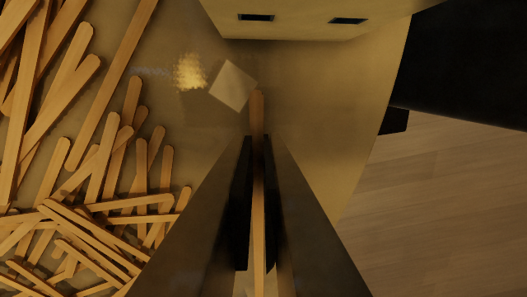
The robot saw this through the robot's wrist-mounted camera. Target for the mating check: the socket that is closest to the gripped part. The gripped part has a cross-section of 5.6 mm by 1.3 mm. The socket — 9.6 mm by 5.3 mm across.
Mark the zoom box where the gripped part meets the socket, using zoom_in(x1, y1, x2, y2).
zoom_in(150, 0, 370, 220)
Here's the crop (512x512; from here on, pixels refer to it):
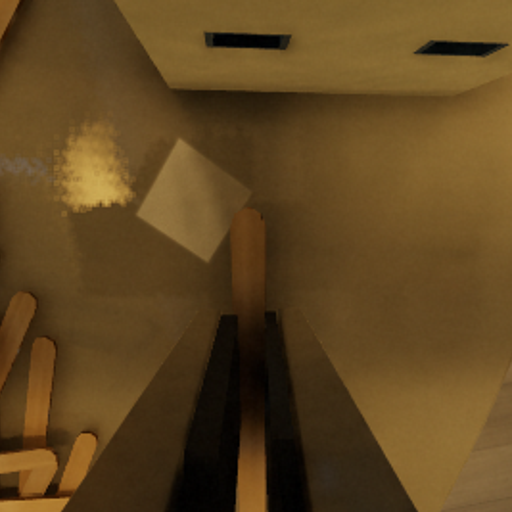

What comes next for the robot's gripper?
Turn the gripped part 15° clockwise, as seen from its tail end. Then slide it straight in.

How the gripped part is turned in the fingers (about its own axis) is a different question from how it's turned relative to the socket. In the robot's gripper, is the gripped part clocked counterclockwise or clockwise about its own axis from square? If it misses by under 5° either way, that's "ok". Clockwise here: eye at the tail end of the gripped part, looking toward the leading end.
Counterclockwise
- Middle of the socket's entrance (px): [247, 41]
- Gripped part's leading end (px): [247, 207]
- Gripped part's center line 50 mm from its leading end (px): [251, 463]
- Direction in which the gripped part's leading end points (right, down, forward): [0.00, -0.93, -0.38]
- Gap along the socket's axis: 21.9 mm
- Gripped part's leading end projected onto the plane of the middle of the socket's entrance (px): [246, 42]
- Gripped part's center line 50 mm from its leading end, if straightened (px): [249, 464]
